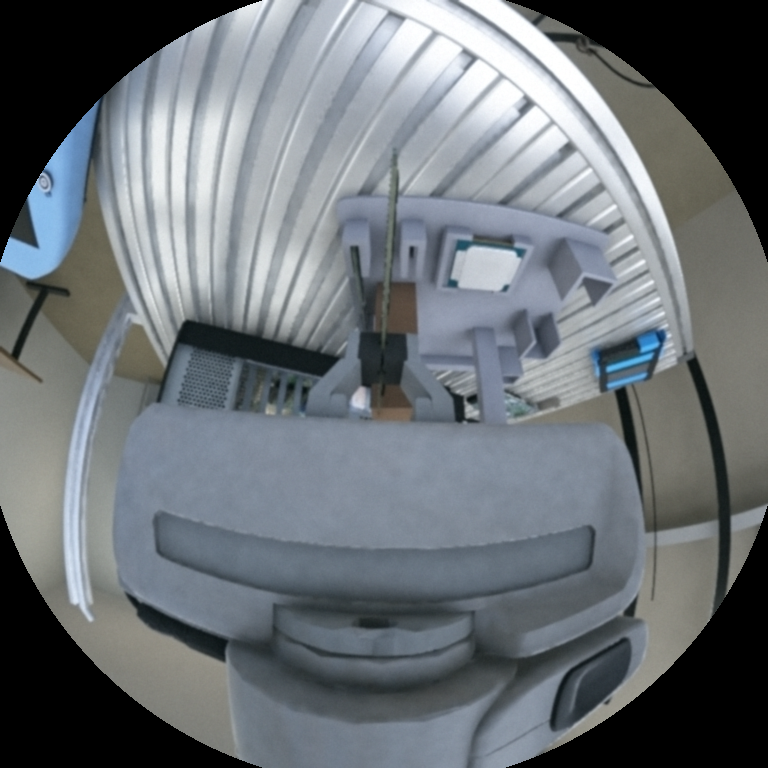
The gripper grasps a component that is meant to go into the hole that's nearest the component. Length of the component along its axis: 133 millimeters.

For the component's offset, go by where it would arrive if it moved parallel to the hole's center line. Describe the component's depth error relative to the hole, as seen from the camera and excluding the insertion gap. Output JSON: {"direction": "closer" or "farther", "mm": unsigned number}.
{"direction": "closer", "mm": 16.9}
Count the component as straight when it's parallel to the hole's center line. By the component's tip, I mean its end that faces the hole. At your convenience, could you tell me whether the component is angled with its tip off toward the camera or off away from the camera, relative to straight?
Toward
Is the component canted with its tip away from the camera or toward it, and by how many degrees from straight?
Tip toward the camera, 8.9°
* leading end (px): [379, 392]
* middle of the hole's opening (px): [383, 373]
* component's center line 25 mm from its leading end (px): [380, 369]
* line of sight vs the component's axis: 29.9°
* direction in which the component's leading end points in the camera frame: [-0.04, 0.52, 0.85]
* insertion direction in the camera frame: [0.02, 0.38, 0.92]
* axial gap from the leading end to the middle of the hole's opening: 9.8 mm
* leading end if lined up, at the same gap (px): [382, 367]
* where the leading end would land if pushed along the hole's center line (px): [379, 397]
